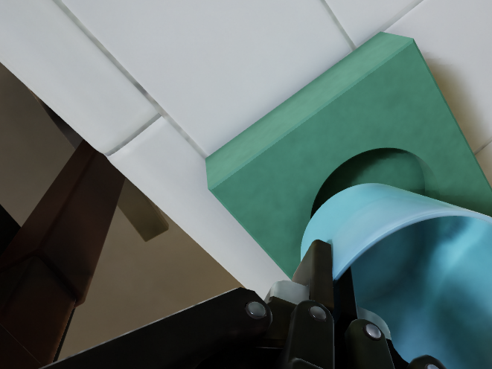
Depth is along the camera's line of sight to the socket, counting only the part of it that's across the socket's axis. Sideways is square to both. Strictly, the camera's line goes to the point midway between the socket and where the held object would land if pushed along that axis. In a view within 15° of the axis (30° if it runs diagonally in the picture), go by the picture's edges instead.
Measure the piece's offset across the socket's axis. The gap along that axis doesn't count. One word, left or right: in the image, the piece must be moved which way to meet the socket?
right
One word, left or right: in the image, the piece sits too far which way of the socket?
left
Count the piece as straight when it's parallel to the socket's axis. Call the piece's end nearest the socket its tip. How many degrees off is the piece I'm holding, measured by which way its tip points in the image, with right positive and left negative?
-2.0°
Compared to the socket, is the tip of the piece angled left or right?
Left.
